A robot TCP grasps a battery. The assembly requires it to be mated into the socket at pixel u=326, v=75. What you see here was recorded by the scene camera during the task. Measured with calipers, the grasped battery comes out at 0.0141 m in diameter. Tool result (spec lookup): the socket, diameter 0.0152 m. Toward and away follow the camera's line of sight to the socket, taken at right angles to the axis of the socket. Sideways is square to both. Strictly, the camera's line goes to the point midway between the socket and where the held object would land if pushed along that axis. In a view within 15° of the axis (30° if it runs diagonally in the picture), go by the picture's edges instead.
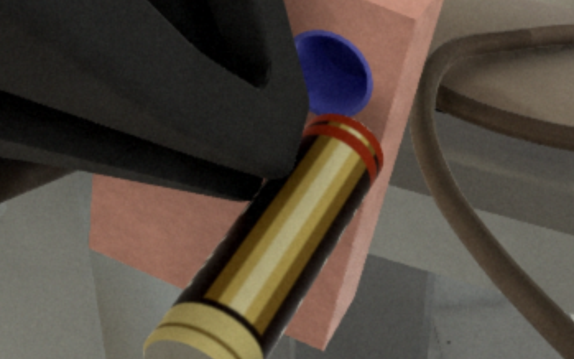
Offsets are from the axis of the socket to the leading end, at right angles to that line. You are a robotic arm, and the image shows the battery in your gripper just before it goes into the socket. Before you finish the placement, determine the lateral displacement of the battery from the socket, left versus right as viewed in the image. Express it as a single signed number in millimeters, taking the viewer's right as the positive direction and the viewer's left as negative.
+10 mm
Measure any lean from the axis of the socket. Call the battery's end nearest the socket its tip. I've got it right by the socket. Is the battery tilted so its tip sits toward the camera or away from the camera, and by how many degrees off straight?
Tip toward the camera, 6°
